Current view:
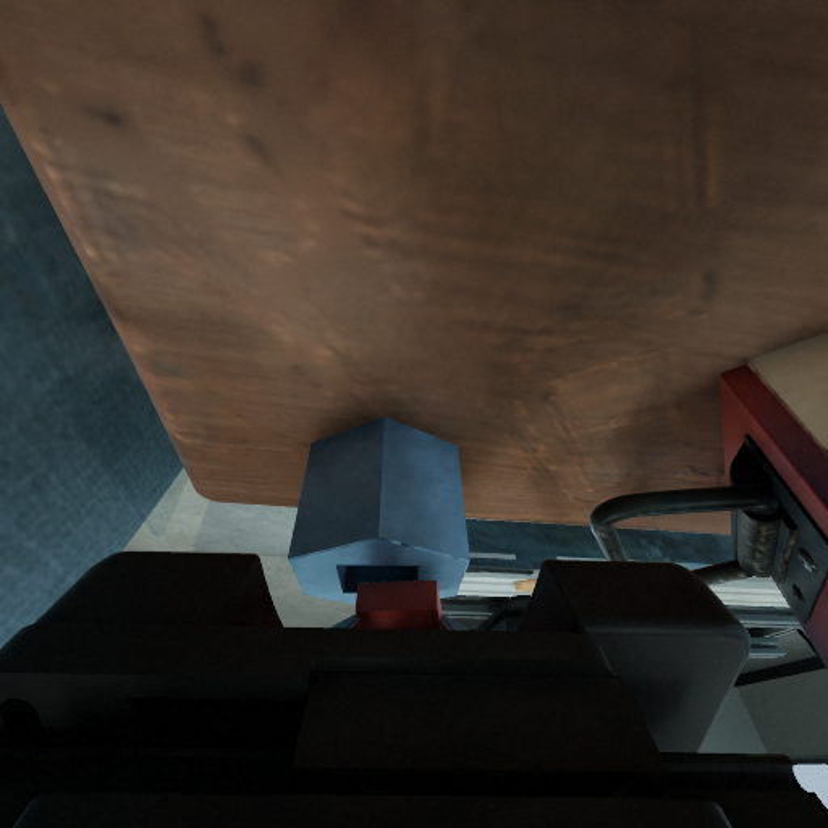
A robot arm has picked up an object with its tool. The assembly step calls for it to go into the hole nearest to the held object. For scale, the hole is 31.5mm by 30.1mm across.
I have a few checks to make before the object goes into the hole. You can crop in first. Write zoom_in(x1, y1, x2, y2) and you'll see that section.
zoom_in(270, 480, 500, 710)
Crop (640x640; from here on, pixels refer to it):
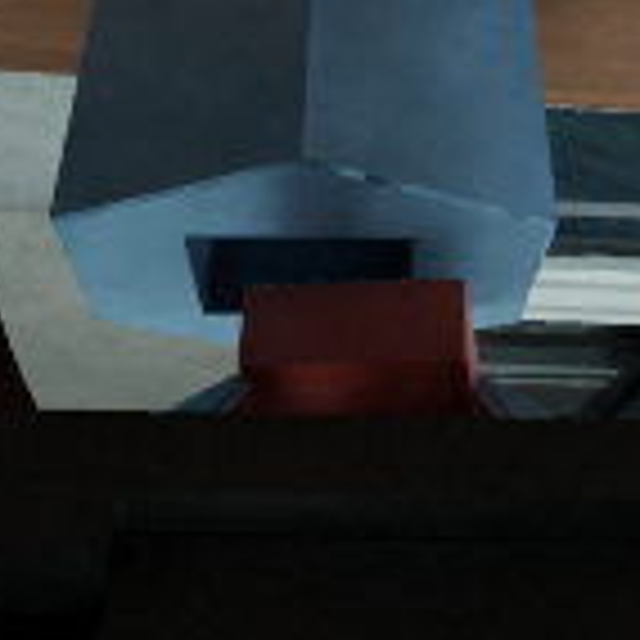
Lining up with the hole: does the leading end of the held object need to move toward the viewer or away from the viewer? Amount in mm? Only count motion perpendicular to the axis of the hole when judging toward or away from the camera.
toward, 1.8 mm
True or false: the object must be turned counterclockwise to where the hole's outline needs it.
False
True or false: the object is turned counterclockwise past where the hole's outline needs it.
True
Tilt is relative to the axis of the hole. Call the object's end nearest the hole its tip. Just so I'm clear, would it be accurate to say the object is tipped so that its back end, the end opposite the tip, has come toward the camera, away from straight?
Yes
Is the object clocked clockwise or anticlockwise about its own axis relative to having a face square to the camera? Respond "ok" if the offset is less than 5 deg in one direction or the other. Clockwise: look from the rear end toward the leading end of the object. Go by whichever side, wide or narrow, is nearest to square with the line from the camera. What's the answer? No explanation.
anticlockwise
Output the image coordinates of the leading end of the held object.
[367, 319]
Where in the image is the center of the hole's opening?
[307, 278]
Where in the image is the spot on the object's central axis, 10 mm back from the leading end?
[365, 398]
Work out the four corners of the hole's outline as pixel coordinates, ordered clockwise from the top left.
[182, 235], [427, 237], [414, 315], [202, 314]
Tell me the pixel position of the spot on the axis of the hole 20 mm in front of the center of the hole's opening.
[300, 439]
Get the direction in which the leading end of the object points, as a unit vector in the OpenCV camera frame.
[0.01, -0.71, 0.71]
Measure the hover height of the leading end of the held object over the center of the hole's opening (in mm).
4.9 mm
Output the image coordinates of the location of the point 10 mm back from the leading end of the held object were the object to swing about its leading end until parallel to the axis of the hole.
[366, 399]
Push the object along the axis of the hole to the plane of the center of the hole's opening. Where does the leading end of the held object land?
[367, 283]
